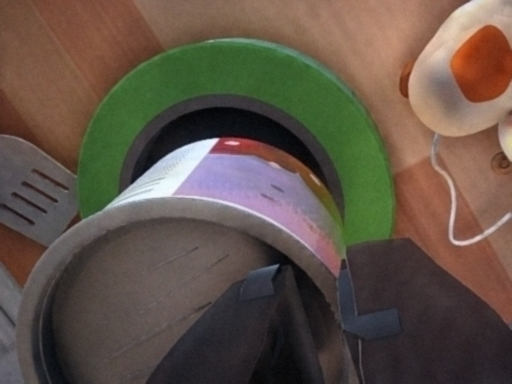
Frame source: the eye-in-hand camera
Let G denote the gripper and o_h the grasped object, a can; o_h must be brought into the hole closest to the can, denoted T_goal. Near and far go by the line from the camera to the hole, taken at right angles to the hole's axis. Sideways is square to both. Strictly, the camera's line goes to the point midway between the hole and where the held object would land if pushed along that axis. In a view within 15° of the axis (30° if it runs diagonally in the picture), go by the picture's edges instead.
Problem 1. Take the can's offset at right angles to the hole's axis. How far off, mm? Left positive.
-6.9 mm

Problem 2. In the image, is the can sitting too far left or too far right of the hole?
Right

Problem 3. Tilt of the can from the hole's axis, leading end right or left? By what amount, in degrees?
Left, 3 degrees

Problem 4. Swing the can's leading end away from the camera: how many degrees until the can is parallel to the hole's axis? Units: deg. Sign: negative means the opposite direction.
-3

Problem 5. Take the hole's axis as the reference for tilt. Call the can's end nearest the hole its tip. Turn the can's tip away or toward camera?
toward
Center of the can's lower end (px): (232, 247)
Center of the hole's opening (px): (227, 210)
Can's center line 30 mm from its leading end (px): (211, 301)
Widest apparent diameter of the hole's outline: 208 px
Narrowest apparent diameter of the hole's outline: 188 px
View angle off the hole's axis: 25 degrees
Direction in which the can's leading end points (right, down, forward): [0.11, -0.30, 0.95]
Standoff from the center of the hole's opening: 21.5 mm
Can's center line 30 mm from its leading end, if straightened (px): (201, 303)
